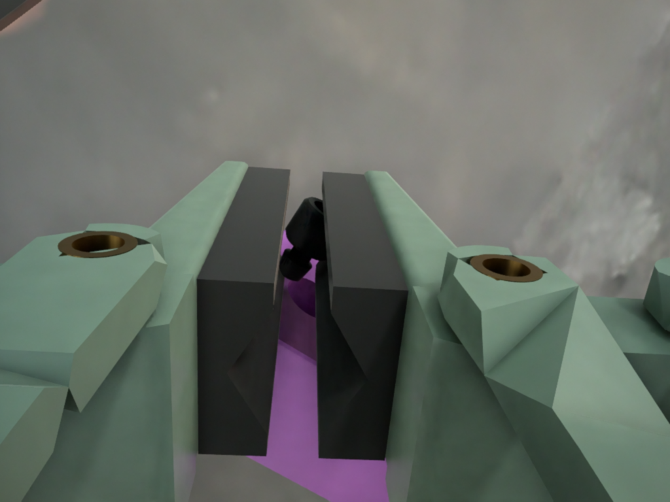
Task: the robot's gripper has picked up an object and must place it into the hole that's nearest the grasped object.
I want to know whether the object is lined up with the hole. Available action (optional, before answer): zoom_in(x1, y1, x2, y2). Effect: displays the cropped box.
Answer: zoom_in(170, 180, 380, 390)
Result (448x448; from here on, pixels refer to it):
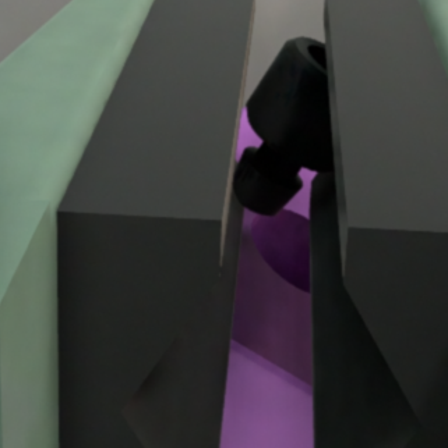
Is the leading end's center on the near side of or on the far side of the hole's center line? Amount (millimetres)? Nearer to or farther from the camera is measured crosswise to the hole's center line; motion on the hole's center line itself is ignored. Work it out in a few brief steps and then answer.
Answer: Leading end at (251, 201), hole at (301, 251)
Gap along the axis ≈ 3.3 mm
Pushed straight in, it lands at (231, 226)
Its miss has a component of 24.1 px to the near side
Scale that way ≈ 6.11 px/mm
Offset = 24.1 / 6.11 = 3.9 mm
Answer: 3.9 mm to the near side
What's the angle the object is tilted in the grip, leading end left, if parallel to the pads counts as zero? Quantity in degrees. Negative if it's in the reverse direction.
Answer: +28
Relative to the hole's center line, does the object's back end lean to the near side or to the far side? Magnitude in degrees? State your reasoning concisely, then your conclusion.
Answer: Leading end at (251, 201)
10 mm back along its center line: (313, 109)
If it were straight, that would be at (314, 119)
The difference has a component of 8.6 px to the far side
At about 5.41 px/mm, that's 8.6 / 5.41 = 1.6 mm
Its back end leans asin(1.6 / 10) = 9° that way, so its leading end points to the near side
Answer: 9° to the far side
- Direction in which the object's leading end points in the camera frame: [-0.54, 0.78, 0.30]
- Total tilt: 10°
